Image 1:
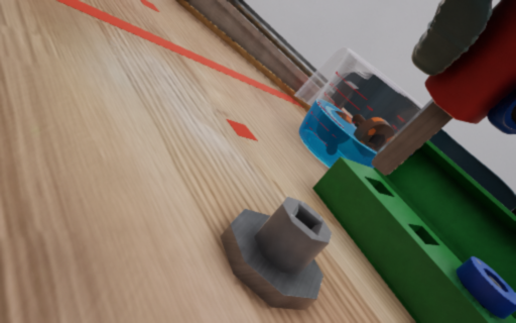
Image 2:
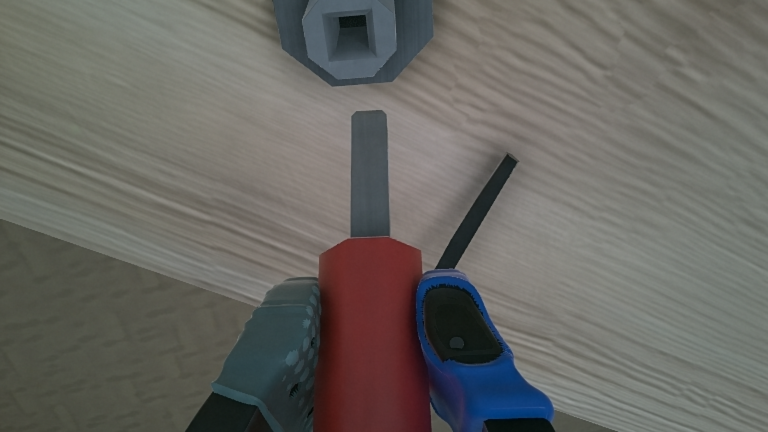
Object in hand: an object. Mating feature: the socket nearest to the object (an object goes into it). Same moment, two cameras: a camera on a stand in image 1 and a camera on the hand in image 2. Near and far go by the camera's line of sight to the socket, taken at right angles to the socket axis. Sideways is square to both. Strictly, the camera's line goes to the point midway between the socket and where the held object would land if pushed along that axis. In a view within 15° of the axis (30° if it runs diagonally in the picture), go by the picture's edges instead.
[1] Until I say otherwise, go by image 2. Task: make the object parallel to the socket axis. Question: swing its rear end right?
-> no
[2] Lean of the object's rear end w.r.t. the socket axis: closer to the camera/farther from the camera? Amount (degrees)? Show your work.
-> If it were straight, the object would be seen about 28° from end-on
It's seen about 51° from end-on
Its rear end leans 51 - 28 = 23° farther from the camera, so its leading end points closer to the camera
Final answer: farther, 23°
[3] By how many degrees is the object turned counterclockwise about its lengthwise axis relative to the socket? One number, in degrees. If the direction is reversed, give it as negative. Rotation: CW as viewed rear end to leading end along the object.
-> -2
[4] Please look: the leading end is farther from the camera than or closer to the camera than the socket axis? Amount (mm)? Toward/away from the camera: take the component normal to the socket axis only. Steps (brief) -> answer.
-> Image 2: leading end at (369, 118), socket at (349, 36)
Image 1: leading end at (379, 165), socket at (307, 218)
Let g be the gap along the axis, d the offset away from image 2's camera, and s the offset to the right in image 2
s ≈ 6.8 mm
In image 2 it looks 16.4 mm out along the axis: 0.35 g + 0.94 d - 0.06 s = 16.4
In image 1 it looks 31.6 mm out along the axis: 0.92 g - 0.39 d - 0.04 s = 31.6
Solving: g = 36.5 mm, d = 4.3 mm
Final answer: farther, 4.3 mm
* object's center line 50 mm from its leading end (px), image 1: (494, 59)
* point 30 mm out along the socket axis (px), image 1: (356, 165)
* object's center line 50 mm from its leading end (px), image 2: (372, 338)
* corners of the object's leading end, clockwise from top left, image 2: (352, 108), (385, 107), (386, 127), (355, 129)
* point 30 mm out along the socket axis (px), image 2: (342, 83)
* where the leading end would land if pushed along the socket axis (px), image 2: (373, 55)
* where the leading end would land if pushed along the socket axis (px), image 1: (316, 233)
